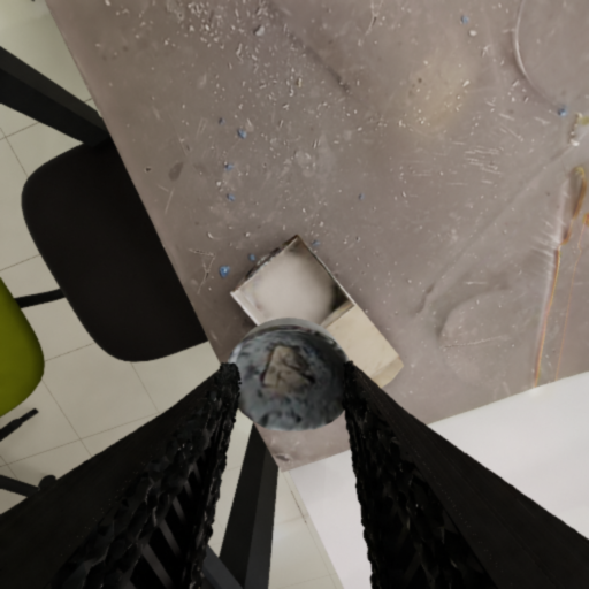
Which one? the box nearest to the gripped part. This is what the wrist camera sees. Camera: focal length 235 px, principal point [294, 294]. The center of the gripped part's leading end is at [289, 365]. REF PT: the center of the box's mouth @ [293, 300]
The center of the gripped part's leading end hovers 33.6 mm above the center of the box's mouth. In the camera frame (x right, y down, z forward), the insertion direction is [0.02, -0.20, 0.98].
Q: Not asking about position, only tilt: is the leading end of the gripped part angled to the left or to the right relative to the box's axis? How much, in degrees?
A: 1 degree left
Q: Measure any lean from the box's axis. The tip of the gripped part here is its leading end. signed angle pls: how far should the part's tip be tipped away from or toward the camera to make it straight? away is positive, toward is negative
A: +4°
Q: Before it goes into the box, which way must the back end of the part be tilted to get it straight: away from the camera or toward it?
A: The back end must be tilted 4° toward the camera.
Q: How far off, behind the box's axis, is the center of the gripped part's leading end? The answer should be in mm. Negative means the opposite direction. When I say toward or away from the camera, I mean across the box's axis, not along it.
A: 23.2
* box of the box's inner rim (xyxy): [231, 236, 355, 357]
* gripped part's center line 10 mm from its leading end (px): [289, 379]
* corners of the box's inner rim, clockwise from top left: [231, 293], [298, 236], [355, 306], [289, 357]
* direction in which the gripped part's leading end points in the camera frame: [0.01, -0.27, 0.96]
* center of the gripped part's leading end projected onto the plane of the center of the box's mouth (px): [291, 338]
